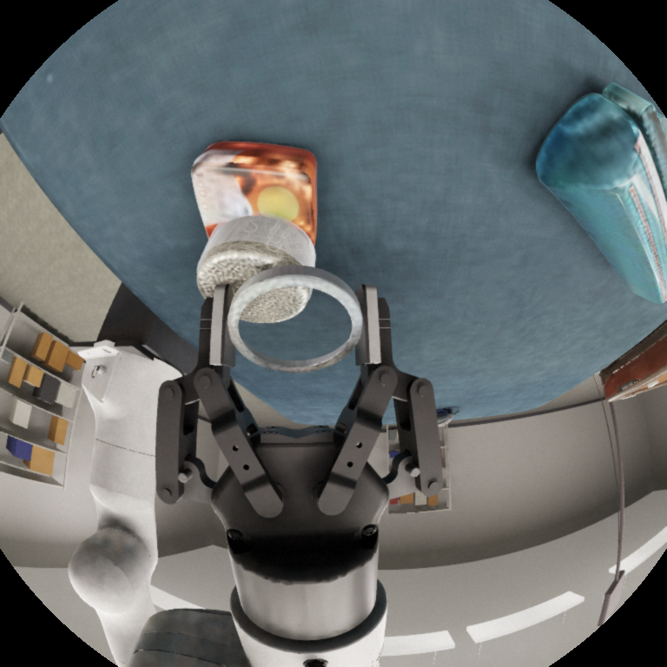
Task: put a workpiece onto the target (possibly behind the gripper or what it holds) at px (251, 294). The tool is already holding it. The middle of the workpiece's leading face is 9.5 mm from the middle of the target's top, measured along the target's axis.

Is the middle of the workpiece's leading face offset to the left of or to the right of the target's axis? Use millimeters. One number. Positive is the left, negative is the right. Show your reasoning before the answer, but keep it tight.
Leading end at (295,321), target at (251,294)
Gap along the axis ≈ 9.5 mm
Pushed straight on, it lands at (297,304)
Its miss has a component of 47.3 px to the right
Scale that way ≈ 2.05 px/mm
Offset = 47.3 / 2.05 = 23.1 mm
Final answer: -23.1
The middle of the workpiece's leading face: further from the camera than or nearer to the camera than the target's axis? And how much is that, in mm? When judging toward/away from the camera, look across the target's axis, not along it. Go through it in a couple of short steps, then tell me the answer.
Leading end at (295,321), target at (251,294)
Gap along the axis ≈ 9.5 mm
Pushed straight on, it lands at (297,304)
Its miss has a component of 1.7 px further from the camera
Scale that way ≈ 1.17 px/mm
Offset = 1.7 / 1.17 = 1.5 mm
Final answer: Further, 1.5 mm
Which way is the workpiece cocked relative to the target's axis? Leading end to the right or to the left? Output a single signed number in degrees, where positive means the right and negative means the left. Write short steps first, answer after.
Leading end at (295,321)
10 mm back along its center line: (295,336)
If it were straight, that would be at (293,339)
The difference has a component of 1.1 px to the right
At about 2.2 px/mm, that's 1.1 / 2.2 = 0.5 mm
Its rear end leans asin(0.5 / 10) = 3° that way, so its leading end points to the left
Final answer: -3
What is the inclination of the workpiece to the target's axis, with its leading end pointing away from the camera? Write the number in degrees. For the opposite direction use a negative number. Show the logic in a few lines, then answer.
Leading end at (295,321)
10 mm back along its center line: (295,336)
If it were straight, that would be at (293,339)
The difference has a component of 2.9 px nearer to the camera
At about 1.04 px/mm, that's 2.9 / 1.04 = 2.8 mm
Its rear end leans asin(2.8 / 10) = 16° that way, so its leading end points further from the camera
Final answer: 16
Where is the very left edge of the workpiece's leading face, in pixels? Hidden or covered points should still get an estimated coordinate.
(229,312)
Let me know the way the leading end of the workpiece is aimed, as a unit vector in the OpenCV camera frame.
[-0.10, -0.72, 0.69]
